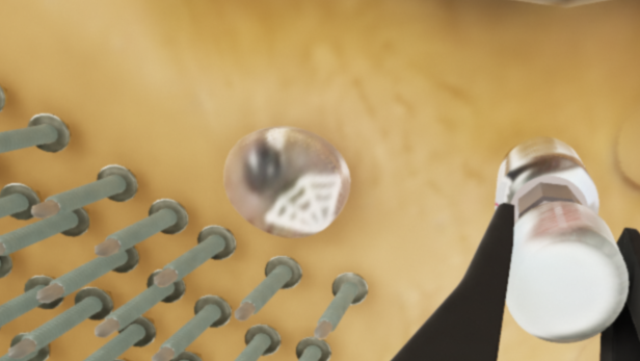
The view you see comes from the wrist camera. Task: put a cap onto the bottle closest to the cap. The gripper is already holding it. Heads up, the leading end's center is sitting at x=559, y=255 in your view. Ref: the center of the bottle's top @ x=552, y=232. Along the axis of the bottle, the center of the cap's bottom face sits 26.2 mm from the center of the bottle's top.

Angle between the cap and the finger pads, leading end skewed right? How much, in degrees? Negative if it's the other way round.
1
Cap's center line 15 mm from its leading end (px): x=565, y=280
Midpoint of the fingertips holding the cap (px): x=563, y=232
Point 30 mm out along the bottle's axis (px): x=561, y=272
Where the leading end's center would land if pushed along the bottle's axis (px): x=552, y=222
